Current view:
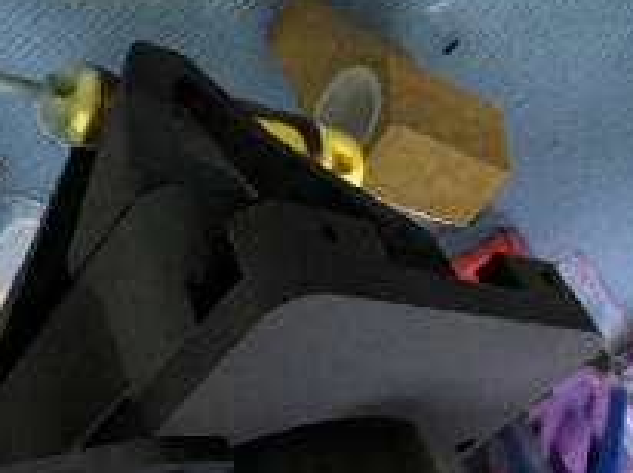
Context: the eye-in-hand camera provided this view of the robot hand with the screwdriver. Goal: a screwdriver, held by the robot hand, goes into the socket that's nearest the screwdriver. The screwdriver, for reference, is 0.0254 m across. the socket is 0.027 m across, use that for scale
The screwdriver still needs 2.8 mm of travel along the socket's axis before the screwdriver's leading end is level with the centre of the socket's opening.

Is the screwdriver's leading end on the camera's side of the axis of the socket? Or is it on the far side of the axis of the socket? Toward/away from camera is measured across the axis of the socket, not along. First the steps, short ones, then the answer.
Leading end at (349, 173), socket at (344, 116)
Gap along the axis ≈ 2.8 mm
Pushed straight in, it lands at (356, 176)
Its miss has a component of 33.5 px towards the camera
Scale that way ≈ 1.99 px/mm
Offset = 33.5 / 1.99 = 16.8 mm
So: Camera's side
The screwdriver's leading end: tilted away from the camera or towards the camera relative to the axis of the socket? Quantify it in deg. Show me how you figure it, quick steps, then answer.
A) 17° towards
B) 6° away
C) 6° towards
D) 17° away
If it were straight, the screwdriver would be seen about 54° from end-on
It's seen about 48° from end-on
Its back end leans 54 - 48 = 6° towards the camera, so its leading end points away from the camera
So: B
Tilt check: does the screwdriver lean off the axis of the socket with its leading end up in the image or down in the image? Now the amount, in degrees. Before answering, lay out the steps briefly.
Leading end at (349, 173)
50 mm back along its center line: (198, 135)
If it were straight, that would be at (195, 116)
The difference has a component of 16.0 px down in the image
At about 4.08 px/mm, that's 16.0 / 4.08 = 3.9 mm
Its back end leans asin(3.9 / 50) = 4° that way, so its leading end points up in the image
So: 4° up
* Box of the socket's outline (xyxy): [317, 74, 374, 158]
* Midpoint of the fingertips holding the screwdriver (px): (133, 88)
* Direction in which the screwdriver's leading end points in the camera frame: [0.78, 0.23, 0.58]
